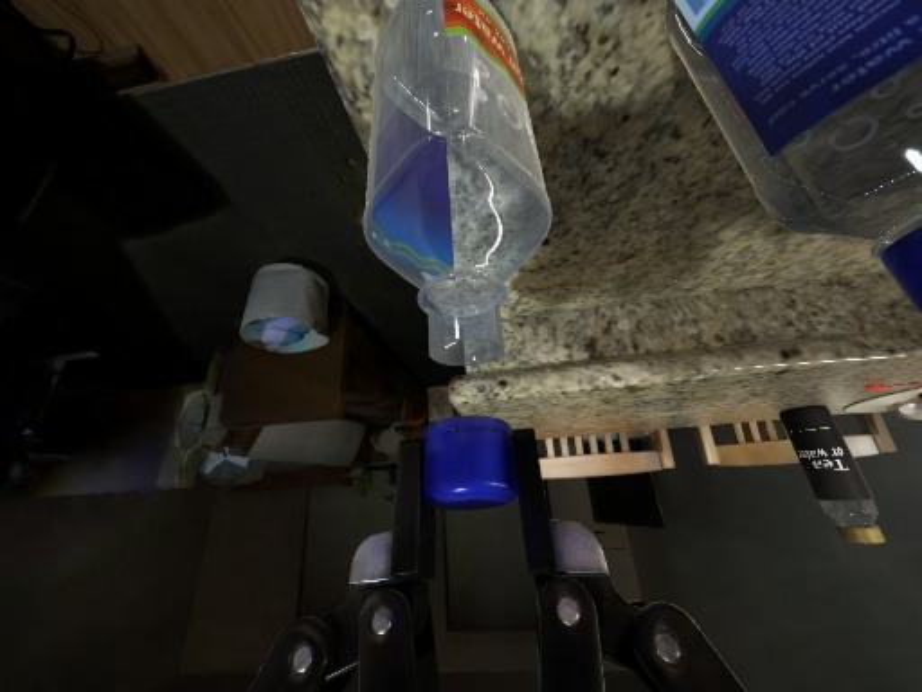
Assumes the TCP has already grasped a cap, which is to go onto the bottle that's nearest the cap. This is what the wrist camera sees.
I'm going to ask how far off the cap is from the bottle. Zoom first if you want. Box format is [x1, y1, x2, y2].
[360, 310, 590, 540]
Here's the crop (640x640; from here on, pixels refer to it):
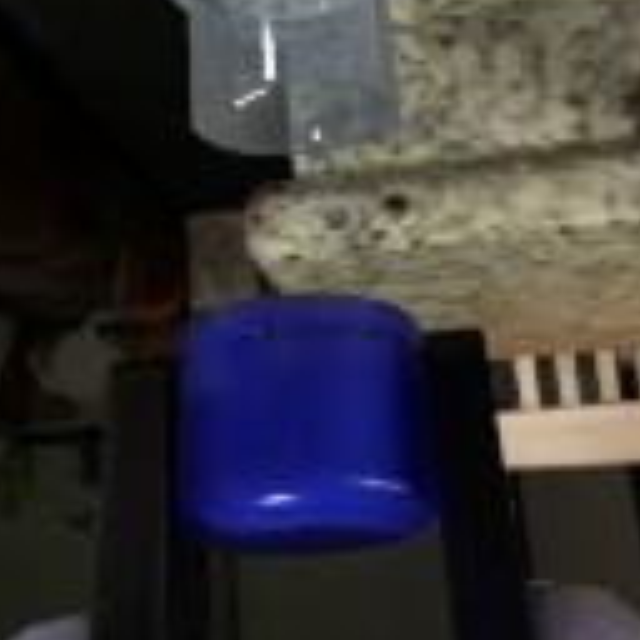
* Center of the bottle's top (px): (296, 119)
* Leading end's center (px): (299, 341)
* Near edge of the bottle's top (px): (294, 75)
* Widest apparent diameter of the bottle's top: 209 px
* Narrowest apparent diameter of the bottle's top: 78 px
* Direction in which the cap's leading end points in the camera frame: [-0.04, -0.81, 0.58]
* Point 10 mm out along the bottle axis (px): (302, 199)
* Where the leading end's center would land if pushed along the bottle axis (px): (286, 159)
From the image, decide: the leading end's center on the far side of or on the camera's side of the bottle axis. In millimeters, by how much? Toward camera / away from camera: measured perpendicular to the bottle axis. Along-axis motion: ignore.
14 mm to the far side
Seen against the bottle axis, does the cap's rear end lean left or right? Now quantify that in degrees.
1 degree left
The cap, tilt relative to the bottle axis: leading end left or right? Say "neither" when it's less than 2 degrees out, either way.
neither
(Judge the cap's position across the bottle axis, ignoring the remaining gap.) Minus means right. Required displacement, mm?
-2 mm
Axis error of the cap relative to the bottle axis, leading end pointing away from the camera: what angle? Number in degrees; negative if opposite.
12
